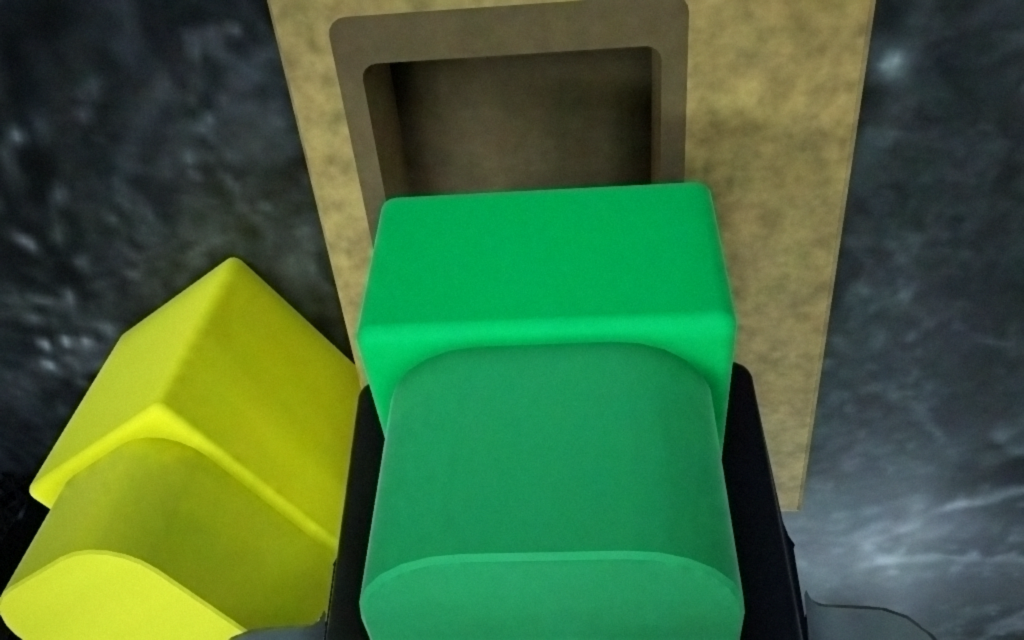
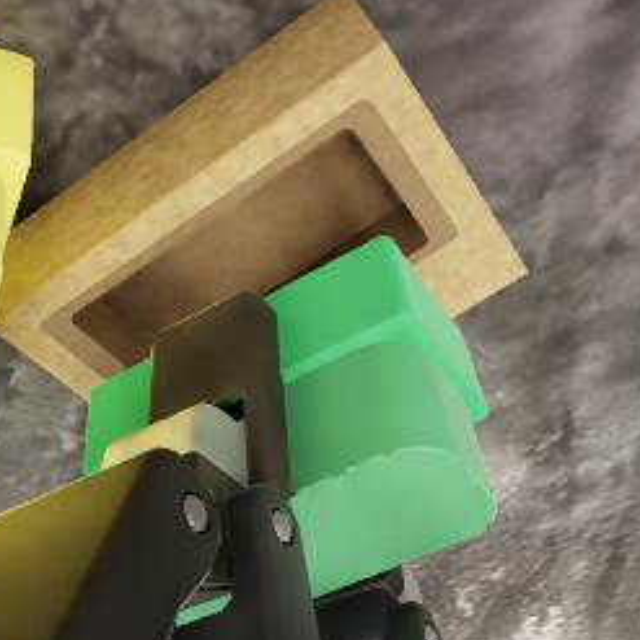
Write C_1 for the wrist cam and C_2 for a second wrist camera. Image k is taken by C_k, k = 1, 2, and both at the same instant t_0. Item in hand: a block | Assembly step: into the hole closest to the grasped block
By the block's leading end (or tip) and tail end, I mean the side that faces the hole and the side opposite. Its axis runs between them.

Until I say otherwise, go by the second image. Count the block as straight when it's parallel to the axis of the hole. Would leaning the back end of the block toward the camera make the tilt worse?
No

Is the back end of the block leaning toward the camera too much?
No

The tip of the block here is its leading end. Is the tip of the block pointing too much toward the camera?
Yes

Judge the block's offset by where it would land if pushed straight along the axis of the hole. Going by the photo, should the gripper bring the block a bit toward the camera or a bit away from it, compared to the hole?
A bit toward the camera, 4.5 mm.

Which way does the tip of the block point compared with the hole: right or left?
Right
